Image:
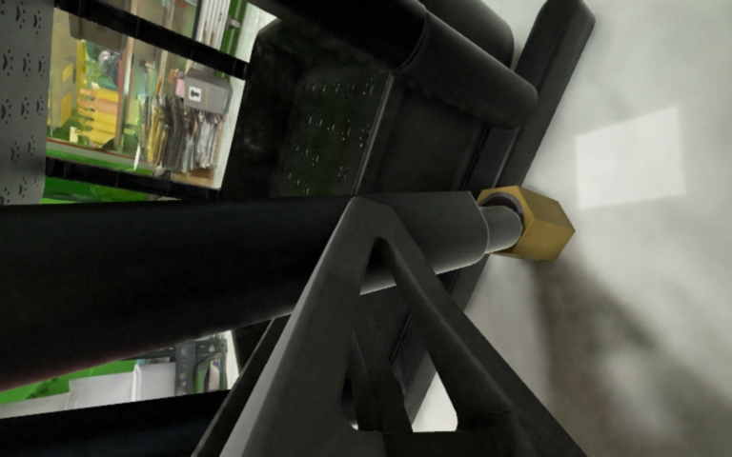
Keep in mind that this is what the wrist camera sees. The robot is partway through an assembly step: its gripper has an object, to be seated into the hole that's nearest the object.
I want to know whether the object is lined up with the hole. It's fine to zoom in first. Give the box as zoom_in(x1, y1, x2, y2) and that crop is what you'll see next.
zoom_in(390, 160, 580, 350)
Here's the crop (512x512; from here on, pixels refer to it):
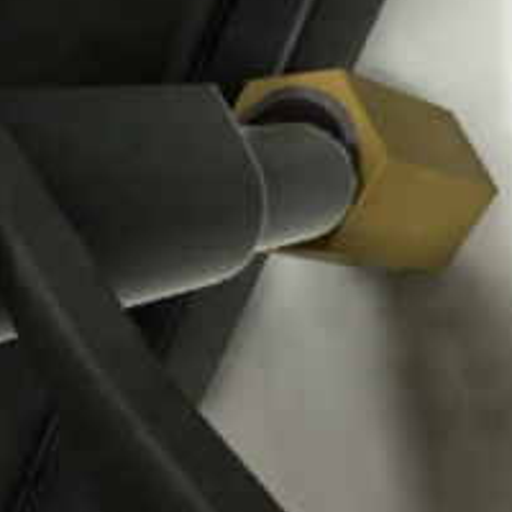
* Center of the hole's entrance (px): x=285, y=160
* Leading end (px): x=299, y=180
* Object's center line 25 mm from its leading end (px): x=220, y=193
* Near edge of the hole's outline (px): x=343, y=175
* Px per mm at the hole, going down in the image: 5.0
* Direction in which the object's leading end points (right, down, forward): [0.79, -0.09, 0.60]
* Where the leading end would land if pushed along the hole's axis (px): x=326, y=187
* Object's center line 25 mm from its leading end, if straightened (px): x=212, y=158

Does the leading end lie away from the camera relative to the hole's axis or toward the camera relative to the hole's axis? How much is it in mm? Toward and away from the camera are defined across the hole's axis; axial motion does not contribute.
10.3 mm toward

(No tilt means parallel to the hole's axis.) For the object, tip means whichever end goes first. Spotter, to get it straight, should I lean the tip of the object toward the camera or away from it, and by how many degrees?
Toward the camera, 7°

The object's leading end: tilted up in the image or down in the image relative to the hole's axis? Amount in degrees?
12 degrees up

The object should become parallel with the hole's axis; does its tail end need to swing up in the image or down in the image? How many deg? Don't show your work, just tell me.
12 degrees up
